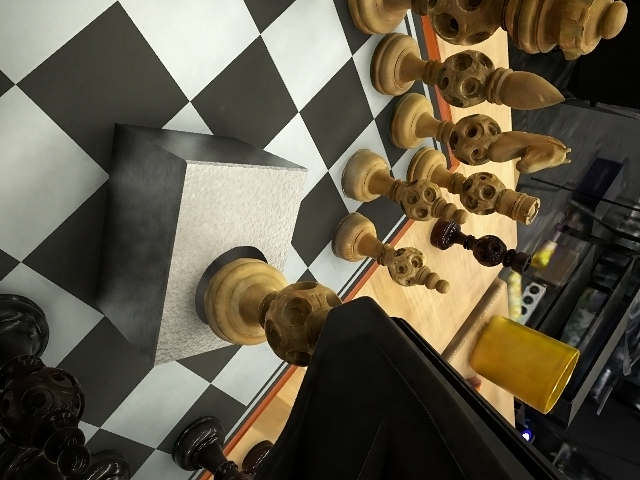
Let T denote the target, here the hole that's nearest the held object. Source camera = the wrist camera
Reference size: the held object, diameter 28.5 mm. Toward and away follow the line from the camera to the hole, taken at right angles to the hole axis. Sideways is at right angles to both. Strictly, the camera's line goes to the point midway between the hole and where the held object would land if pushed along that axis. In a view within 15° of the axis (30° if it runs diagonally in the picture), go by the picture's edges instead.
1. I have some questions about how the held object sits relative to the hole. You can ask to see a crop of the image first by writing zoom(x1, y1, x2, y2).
zoom(140, 170, 410, 440)
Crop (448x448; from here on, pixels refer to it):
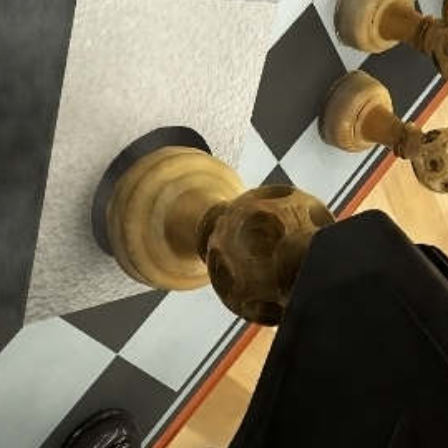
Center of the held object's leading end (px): [173, 216]
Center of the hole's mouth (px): [155, 193]
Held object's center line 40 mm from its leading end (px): [270, 247]
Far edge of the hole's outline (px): [193, 222]
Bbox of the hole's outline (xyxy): [91, 126, 213, 259]
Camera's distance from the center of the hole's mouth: 16.5 cm
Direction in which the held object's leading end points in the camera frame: [-0.52, -0.01, 0.85]
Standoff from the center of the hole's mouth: 7.0 mm
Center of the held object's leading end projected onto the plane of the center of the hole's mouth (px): [152, 201]
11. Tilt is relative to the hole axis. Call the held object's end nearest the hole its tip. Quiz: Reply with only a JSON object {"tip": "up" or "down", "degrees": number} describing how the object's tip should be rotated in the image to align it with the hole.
{"tip": "up", "degrees": 8}
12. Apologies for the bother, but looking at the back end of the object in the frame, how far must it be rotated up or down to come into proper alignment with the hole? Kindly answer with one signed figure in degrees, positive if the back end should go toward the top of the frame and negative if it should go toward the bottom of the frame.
-8°
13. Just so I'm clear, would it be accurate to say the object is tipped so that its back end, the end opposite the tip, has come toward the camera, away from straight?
Yes
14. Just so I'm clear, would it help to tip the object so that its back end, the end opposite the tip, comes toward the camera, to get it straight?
No
